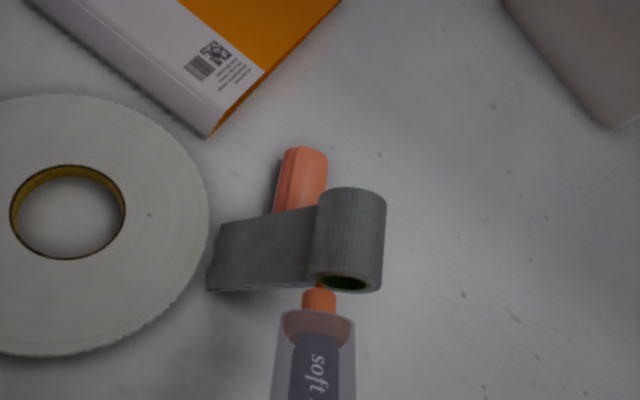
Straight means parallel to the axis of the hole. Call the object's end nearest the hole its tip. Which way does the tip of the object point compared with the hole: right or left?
Left
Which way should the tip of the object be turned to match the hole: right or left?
Right
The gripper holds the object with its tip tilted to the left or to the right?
The tip is tilted to the left.
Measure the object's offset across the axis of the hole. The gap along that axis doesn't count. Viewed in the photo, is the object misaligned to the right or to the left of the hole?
Left
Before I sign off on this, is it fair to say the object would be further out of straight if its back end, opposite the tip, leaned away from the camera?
No
